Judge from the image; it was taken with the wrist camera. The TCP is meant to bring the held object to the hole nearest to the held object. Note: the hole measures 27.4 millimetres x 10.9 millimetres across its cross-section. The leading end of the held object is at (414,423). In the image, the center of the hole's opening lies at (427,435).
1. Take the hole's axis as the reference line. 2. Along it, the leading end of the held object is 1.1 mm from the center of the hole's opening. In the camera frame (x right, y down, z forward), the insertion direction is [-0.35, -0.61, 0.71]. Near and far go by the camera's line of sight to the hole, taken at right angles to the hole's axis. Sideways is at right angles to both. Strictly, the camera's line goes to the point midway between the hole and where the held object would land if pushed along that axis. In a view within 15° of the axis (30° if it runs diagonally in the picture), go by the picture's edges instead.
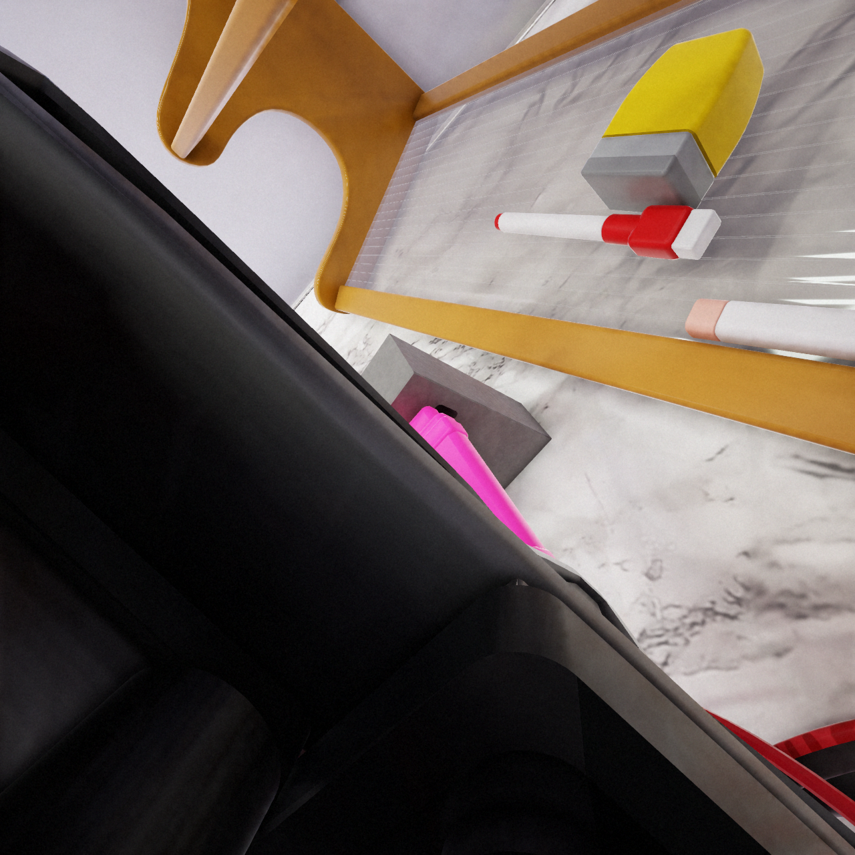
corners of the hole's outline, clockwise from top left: (438,403), (459,412), (417,463), (396,457)
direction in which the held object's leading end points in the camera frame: [-0.40, -0.63, 0.66]
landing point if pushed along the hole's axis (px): (413,421)
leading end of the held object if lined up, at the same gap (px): (428,436)
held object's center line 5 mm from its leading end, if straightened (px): (419,431)
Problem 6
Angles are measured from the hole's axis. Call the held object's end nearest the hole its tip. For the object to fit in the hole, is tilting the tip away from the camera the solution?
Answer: Yes
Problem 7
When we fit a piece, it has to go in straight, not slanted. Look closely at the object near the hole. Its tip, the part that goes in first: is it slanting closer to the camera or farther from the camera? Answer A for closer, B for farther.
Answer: A
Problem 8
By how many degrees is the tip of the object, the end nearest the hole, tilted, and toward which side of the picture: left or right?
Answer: 2° to the left
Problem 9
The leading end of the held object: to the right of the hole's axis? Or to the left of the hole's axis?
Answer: left
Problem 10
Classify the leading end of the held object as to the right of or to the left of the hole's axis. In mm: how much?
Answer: 2.1 mm left
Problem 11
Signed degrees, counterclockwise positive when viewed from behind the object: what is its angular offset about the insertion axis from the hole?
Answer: -5
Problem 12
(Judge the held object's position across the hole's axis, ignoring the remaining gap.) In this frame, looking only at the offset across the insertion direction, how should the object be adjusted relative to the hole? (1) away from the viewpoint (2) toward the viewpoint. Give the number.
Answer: 1
